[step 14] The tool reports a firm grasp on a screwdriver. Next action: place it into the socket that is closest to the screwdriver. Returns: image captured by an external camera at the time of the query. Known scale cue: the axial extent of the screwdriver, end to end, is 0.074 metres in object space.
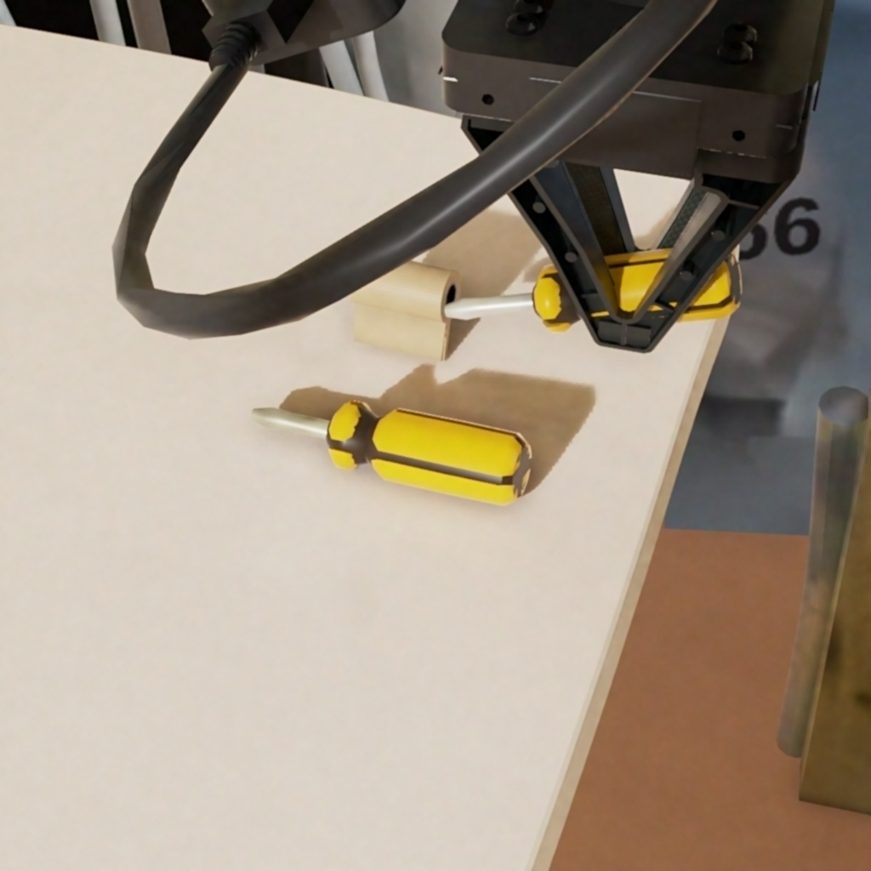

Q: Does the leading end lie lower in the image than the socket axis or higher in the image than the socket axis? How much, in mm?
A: 3.6 mm lower
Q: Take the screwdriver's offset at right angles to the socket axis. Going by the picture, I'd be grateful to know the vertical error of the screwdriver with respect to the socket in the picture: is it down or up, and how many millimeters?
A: Down, 3.6 mm
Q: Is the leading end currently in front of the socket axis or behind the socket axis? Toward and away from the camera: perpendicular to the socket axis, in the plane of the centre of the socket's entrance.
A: in front
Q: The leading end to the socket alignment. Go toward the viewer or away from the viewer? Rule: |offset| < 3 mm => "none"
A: away
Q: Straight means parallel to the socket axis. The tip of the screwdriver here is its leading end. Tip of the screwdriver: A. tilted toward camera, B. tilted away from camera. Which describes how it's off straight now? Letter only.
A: B
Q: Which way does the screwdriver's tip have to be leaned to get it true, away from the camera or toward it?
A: Toward
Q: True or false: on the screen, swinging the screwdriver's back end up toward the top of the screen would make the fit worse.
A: True
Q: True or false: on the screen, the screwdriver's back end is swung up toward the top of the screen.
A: True
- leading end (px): [447, 310]
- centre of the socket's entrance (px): [450, 296]
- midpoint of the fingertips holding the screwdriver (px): [625, 314]
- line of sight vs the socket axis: 71°
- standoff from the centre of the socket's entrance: 1.2 mm
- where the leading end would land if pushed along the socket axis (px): [442, 309]
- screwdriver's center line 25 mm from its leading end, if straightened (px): [540, 331]
